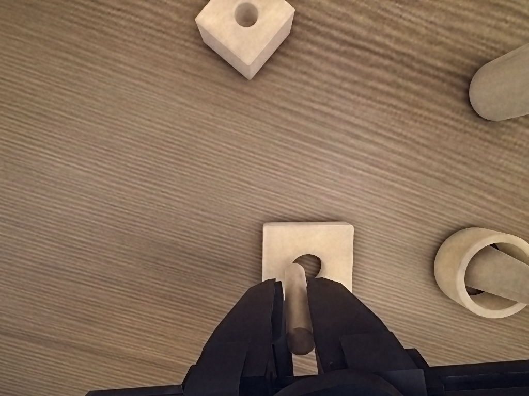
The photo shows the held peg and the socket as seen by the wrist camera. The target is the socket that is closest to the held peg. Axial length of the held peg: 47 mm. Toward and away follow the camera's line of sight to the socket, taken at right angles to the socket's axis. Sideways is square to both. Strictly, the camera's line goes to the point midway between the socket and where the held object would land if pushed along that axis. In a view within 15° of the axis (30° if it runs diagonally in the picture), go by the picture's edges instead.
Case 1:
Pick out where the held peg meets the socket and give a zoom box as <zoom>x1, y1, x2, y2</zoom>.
<zoom>230, 220, 340, 330</zoom>
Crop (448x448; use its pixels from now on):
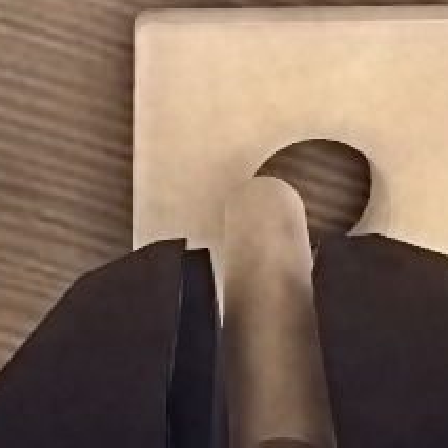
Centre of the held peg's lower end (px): [264, 211]
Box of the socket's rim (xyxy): [243, 140, 392, 286]
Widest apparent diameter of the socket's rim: 150 px
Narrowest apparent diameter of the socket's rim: 144 px
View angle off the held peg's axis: 24°
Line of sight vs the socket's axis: 24°
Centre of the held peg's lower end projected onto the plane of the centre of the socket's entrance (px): [259, 197]
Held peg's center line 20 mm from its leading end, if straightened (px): [295, 290]

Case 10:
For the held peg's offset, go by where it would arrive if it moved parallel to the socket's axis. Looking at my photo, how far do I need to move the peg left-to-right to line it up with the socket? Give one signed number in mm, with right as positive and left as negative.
+5.5 mm

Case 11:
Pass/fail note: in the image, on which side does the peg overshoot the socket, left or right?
Left

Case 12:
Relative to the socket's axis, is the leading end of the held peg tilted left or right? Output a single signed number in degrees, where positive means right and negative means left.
7

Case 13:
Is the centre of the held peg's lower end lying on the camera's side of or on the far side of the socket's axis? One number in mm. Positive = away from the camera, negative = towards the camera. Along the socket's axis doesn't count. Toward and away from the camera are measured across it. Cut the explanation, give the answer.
-4.7

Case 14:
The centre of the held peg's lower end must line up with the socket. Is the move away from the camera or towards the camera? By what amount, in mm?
4.7 mm away
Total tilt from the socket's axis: 7°
